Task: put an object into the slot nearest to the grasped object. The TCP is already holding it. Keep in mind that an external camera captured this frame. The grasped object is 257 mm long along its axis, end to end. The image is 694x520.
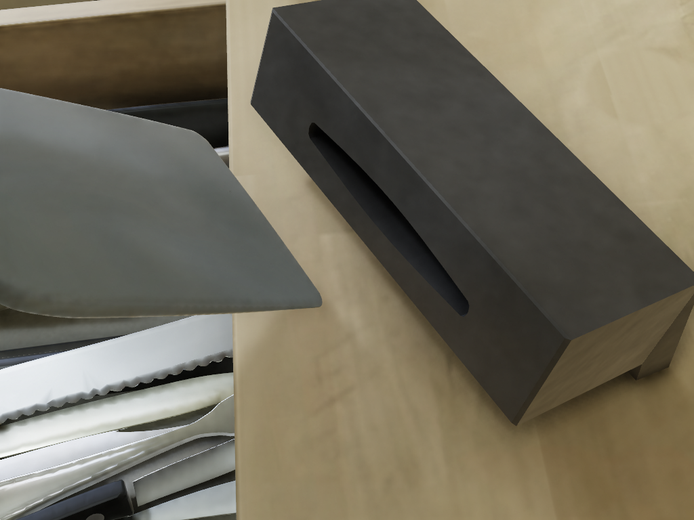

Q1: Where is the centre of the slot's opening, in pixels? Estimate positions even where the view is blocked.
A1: (383, 213)
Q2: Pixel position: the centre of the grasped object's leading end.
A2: (261, 213)
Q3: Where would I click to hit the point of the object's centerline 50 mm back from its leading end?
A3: (52, 195)
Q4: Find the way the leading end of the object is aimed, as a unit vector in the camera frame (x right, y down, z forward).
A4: [0.65, 0.03, 0.76]
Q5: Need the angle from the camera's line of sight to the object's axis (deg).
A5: 46°
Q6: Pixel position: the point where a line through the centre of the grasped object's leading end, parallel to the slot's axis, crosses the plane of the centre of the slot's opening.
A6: (363, 184)
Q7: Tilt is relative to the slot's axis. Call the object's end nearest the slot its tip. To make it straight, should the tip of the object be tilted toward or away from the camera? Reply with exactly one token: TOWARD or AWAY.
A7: TOWARD
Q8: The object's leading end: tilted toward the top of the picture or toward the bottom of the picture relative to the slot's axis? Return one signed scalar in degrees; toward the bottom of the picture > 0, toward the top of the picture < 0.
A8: 14
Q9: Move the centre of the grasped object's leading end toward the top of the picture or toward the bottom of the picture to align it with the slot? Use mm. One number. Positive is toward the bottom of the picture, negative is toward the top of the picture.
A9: 7.3
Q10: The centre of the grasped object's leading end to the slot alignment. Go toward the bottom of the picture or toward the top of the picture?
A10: down
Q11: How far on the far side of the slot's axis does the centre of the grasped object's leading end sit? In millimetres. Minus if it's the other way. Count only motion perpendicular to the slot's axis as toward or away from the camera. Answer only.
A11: 4.5
